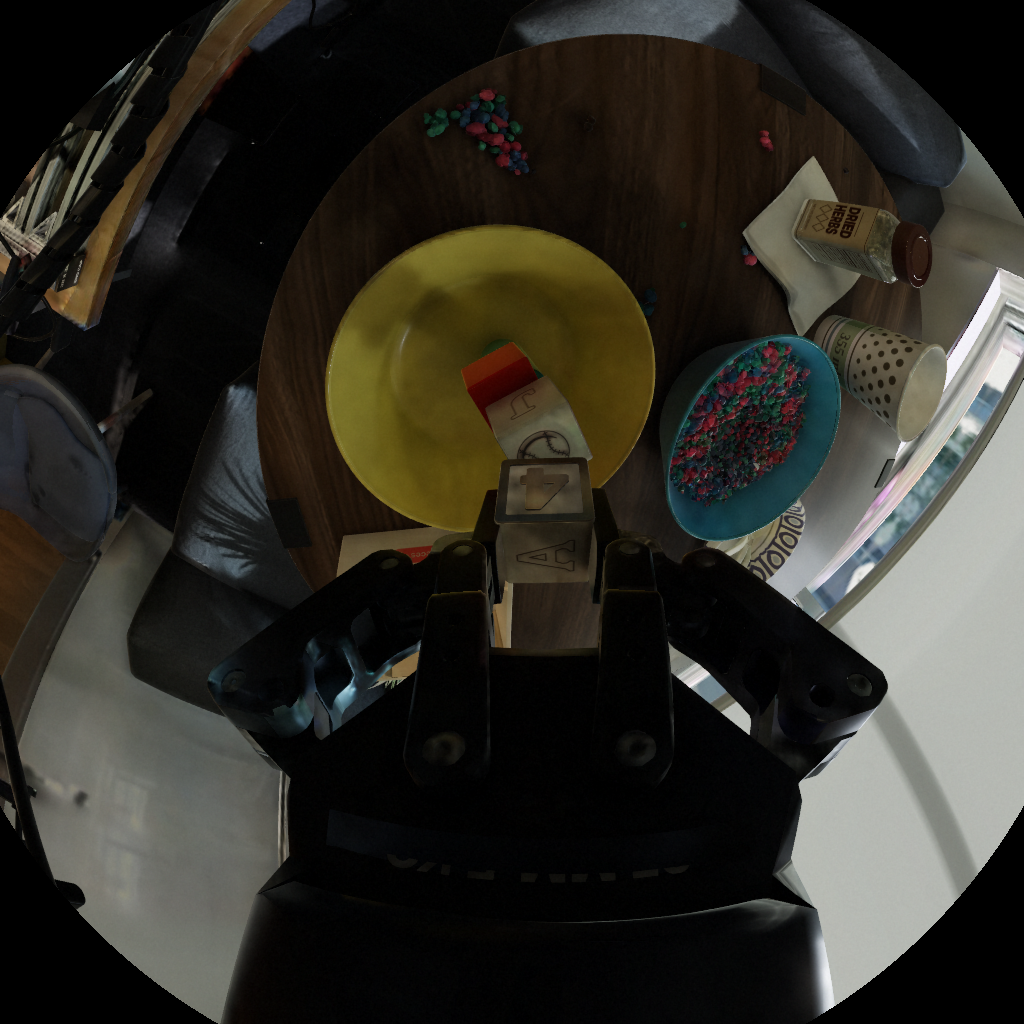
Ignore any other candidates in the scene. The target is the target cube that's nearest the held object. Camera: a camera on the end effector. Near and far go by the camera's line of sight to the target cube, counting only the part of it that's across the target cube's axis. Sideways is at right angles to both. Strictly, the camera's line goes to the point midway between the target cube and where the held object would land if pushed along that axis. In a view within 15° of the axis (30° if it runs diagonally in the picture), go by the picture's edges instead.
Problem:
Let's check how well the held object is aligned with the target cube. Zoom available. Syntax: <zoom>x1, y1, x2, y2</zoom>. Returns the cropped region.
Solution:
<zoom>390, 330, 680, 620</zoom>
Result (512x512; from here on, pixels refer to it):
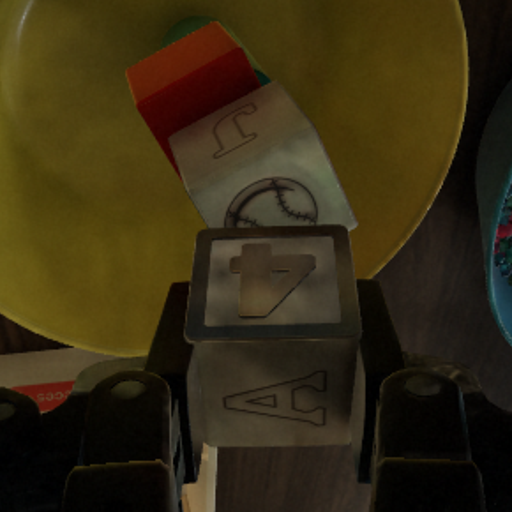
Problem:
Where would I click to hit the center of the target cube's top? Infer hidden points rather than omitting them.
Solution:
(277, 210)
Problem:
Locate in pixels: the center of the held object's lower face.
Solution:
(275, 284)
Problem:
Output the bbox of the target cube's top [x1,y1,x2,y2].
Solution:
[185, 123, 361, 288]
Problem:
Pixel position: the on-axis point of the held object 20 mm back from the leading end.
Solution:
(275, 354)
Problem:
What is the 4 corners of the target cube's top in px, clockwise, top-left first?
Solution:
(185, 192), (315, 123), (361, 228), (244, 288)
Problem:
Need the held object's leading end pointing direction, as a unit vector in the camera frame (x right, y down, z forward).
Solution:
[0.06, -0.69, 0.72]
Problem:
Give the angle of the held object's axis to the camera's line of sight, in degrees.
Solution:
41
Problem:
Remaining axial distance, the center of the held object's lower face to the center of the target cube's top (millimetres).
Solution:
15 mm
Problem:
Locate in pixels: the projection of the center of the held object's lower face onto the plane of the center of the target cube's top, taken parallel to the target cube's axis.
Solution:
(257, 244)
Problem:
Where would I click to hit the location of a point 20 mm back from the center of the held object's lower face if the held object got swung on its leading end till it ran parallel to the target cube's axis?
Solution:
(302, 345)
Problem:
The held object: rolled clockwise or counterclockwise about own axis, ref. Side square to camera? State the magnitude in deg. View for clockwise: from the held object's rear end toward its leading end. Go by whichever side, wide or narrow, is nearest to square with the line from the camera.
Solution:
2 degrees counterclockwise
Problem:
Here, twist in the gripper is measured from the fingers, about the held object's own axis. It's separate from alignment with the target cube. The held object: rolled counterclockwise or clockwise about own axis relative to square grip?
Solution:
counterclockwise
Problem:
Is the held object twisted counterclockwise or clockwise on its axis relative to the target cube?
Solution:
clockwise
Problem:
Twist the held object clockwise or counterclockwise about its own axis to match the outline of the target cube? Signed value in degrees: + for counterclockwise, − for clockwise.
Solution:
21
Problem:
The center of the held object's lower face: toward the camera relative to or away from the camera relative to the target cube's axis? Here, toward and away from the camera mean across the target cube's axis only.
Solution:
away
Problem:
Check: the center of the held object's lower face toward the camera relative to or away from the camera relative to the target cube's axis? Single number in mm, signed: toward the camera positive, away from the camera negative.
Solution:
-6
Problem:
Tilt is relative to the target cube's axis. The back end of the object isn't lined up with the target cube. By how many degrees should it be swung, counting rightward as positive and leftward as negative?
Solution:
+15°
